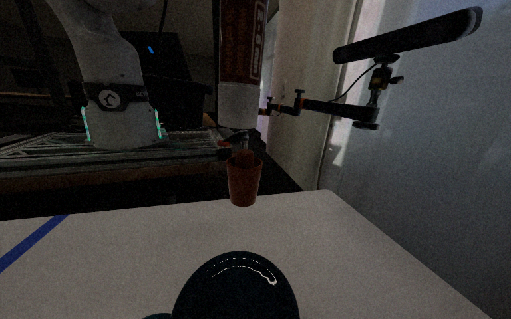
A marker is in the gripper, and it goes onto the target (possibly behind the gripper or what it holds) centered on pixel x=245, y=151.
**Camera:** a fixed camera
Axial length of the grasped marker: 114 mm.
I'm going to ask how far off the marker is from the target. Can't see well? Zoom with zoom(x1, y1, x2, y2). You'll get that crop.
zoom(180, 50, 320, 190)
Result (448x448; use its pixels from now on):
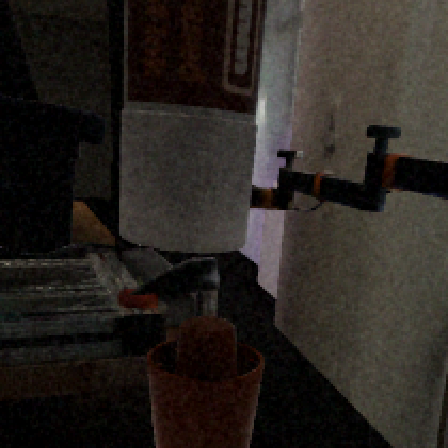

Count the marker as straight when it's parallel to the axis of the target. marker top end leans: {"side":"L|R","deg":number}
{"side":"R","deg":1.8}

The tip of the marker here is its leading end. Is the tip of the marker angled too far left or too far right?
Too far left

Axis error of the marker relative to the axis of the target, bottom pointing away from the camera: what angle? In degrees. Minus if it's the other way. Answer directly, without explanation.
0.8

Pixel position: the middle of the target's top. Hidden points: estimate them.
[207, 323]

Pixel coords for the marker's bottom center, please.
[183, 239]

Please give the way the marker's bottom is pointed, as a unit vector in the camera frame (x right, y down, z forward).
[-0.10, 0.92, 0.37]

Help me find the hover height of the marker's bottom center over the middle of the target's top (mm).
13

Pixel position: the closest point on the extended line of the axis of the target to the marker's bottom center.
[211, 239]

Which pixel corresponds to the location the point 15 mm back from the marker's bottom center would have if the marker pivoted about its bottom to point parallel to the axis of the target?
[186, 126]

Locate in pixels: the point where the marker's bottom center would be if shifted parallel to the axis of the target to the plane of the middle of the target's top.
[181, 325]
